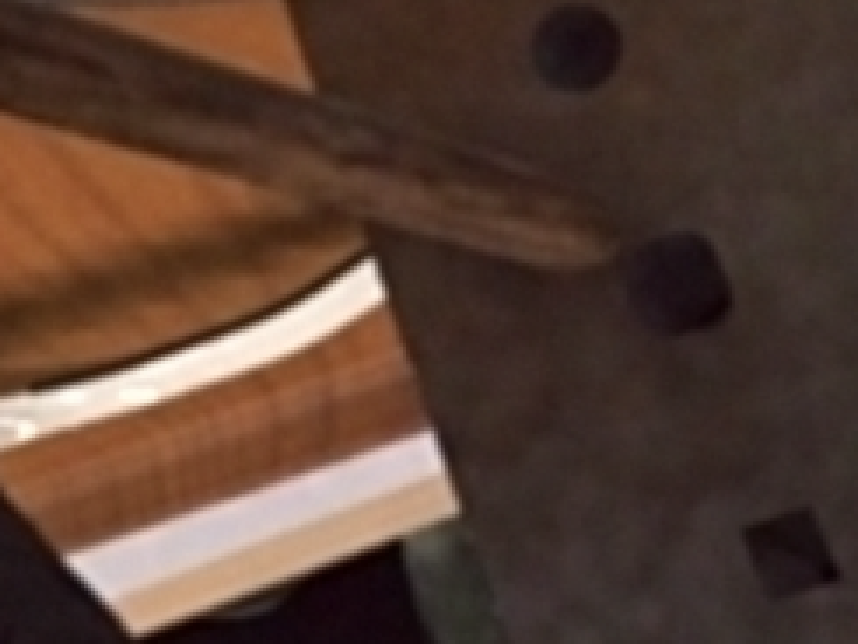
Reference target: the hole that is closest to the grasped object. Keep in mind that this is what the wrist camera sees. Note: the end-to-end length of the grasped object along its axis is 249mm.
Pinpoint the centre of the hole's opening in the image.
(675, 284)

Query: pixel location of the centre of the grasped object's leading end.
(581, 230)

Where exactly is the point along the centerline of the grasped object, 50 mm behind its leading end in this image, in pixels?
(261, 131)

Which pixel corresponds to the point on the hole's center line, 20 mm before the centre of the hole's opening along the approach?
(573, 217)

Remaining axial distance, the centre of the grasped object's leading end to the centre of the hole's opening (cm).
0.77 cm

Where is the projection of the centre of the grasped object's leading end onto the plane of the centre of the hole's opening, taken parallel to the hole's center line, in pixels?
(619, 254)

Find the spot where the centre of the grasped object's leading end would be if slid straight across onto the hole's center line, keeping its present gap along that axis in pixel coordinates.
(638, 259)

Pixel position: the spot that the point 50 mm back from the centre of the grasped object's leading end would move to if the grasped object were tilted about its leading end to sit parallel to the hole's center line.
(274, 32)

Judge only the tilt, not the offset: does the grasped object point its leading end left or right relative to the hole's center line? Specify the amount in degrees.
Right, 2°

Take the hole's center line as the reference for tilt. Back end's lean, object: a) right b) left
b

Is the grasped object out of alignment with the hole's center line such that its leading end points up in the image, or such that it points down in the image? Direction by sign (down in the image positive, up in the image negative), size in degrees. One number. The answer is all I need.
-7

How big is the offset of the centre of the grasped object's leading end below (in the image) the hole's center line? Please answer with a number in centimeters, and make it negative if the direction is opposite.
-0.32

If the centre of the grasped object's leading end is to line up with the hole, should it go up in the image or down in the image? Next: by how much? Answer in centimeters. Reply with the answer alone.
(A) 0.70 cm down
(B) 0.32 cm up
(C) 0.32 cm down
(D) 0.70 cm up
C
